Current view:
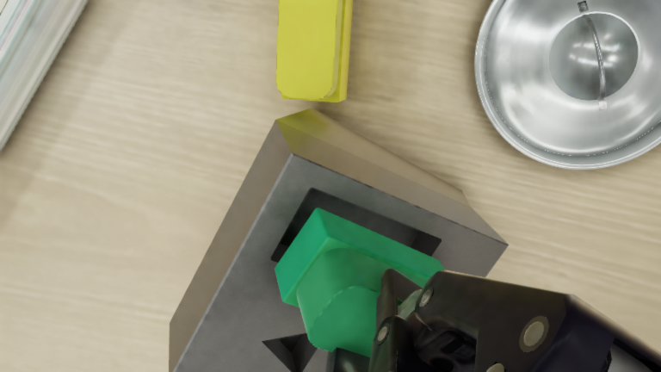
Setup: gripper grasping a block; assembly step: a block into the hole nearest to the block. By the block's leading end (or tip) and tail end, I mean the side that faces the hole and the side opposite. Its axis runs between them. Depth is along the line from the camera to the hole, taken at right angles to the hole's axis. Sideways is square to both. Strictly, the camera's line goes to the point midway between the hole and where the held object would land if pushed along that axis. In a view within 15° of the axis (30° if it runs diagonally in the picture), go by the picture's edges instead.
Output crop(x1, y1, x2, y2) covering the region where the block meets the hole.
crop(210, 52, 530, 372)
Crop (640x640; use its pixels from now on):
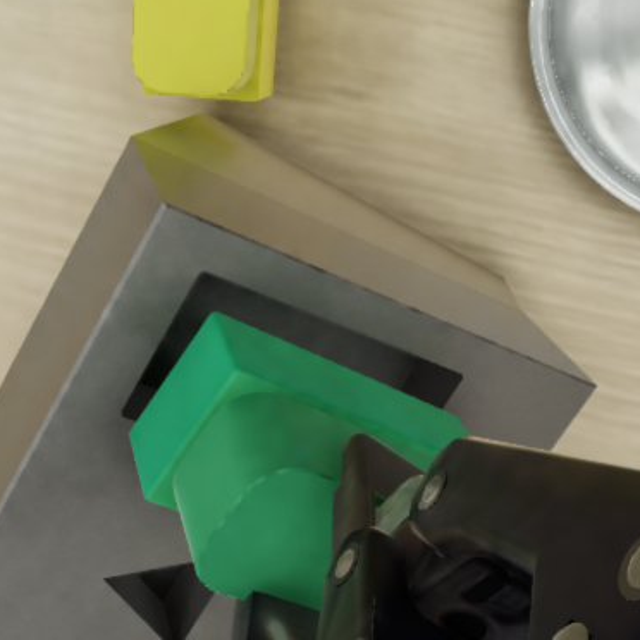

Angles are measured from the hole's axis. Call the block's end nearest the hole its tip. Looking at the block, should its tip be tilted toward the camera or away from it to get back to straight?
away

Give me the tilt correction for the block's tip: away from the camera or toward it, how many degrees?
Away from the camera, 3°

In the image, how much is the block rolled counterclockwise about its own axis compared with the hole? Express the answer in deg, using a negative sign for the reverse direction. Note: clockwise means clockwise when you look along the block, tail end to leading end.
-3

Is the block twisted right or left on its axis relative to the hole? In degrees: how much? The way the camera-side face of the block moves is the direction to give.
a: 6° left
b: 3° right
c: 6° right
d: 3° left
b

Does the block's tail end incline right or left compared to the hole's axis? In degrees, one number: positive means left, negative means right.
2

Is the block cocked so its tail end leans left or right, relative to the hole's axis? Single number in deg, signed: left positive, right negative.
2
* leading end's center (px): [300, 425]
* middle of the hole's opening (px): [299, 394]
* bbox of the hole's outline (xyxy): [118, 269, 465, 500]
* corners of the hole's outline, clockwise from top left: [201, 269], [465, 375], [381, 500], [118, 415]
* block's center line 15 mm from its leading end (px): [323, 475]
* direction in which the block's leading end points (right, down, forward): [-0.24, -0.50, 0.83]
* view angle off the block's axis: 43°

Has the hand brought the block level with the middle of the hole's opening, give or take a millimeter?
no
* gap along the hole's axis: 9.6 mm
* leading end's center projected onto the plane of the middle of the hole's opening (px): [286, 399]
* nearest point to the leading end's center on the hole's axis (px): [313, 420]
